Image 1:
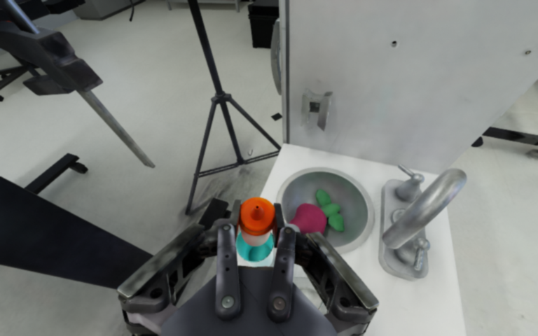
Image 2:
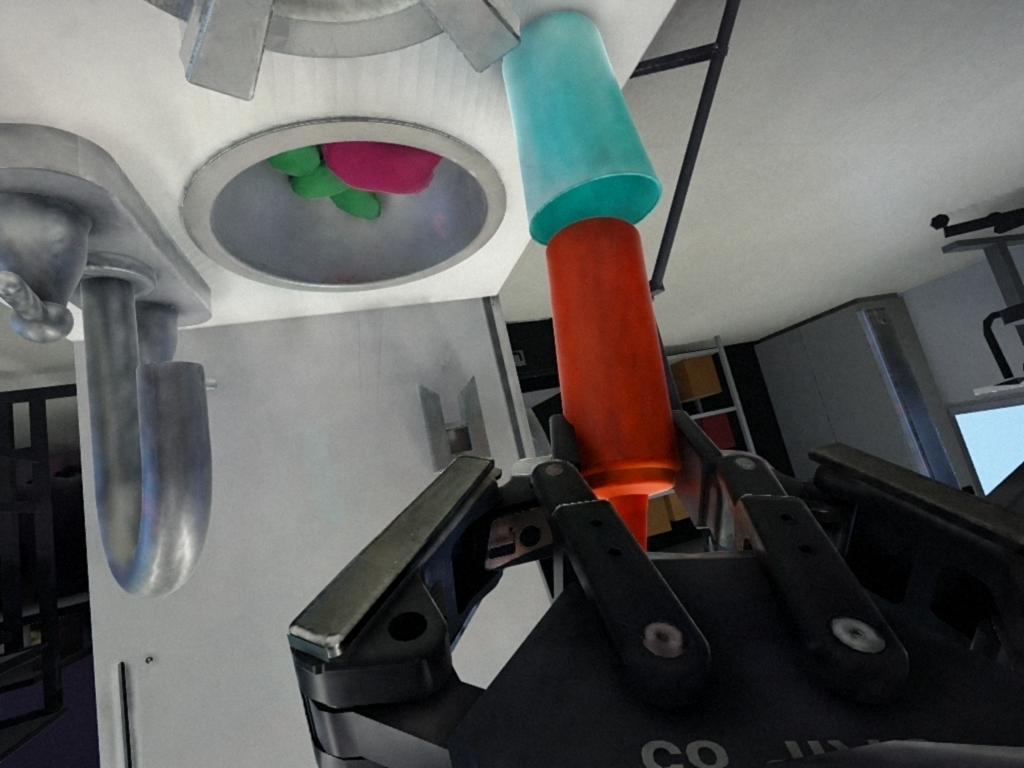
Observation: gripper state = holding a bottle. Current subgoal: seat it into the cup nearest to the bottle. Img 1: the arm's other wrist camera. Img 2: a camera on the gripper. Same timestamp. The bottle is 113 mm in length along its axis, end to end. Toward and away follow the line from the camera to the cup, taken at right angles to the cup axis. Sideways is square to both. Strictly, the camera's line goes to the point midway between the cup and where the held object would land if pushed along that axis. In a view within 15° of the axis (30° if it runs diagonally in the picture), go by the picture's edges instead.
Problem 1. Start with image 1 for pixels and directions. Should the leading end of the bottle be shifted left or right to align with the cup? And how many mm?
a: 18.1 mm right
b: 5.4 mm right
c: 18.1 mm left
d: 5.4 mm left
d
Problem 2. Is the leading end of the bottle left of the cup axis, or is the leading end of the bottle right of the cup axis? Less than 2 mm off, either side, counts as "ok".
Right
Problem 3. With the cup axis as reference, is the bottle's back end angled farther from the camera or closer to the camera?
Closer
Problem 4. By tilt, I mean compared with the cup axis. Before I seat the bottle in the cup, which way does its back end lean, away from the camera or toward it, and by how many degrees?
Toward the camera, by 14 degrees.
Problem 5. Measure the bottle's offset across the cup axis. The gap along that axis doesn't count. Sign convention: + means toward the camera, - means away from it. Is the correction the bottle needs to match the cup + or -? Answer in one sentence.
The correction is +.
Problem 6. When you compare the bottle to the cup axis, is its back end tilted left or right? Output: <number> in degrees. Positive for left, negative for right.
-4
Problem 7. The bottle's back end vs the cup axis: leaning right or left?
Right
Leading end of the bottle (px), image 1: (255, 231)
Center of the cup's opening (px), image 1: (254, 241)
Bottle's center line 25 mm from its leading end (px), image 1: (256, 227)
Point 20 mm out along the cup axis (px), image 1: (252, 236)
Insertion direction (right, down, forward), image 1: [0.07, 0.61, 0.79]
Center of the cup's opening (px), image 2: (594, 215)
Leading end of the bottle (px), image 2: (592, 246)
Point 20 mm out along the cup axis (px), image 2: (608, 266)
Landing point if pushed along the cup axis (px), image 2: (587, 230)
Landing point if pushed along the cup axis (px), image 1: (256, 233)
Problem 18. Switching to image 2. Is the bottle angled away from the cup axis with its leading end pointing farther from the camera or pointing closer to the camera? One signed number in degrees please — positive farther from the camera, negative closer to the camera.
+13
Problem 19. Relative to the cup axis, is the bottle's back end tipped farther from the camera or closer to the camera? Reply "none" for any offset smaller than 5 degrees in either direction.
Closer
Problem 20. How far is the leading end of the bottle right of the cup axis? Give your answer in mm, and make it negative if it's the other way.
-3.8
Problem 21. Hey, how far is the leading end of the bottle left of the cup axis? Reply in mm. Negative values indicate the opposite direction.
+3.8
